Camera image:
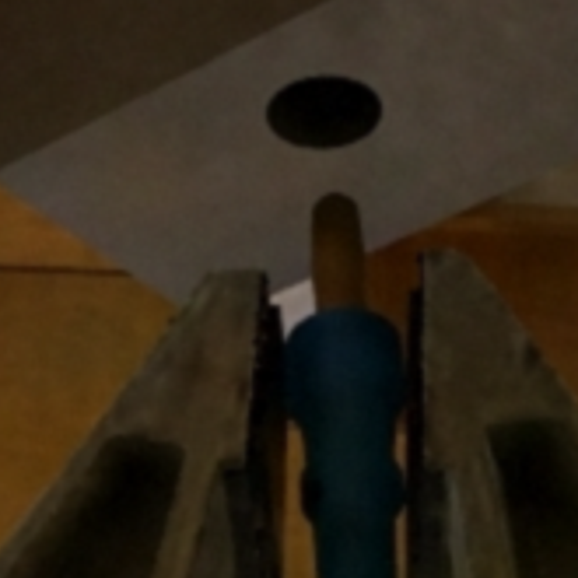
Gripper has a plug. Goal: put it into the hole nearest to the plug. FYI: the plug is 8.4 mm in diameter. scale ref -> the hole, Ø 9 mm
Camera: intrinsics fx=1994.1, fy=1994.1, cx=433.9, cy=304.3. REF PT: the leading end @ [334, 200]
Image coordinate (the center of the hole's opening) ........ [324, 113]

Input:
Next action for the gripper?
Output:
Swing the plug's tail end 10° away from the viewer, pivoting on its leading end. Shift the plug 1.8 mm toward the viewer. Then slide it straight in.
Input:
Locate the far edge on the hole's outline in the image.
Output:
[326, 149]
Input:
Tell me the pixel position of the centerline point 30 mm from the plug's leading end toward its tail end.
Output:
[353, 512]
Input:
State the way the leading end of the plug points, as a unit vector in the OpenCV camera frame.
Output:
[-0.08, -0.72, 0.69]
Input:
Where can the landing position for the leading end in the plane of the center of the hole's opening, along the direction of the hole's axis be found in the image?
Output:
[329, 127]
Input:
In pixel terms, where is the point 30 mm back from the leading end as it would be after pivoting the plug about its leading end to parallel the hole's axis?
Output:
[359, 553]
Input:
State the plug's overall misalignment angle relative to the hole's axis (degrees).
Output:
10°
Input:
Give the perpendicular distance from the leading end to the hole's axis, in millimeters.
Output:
1.8 mm
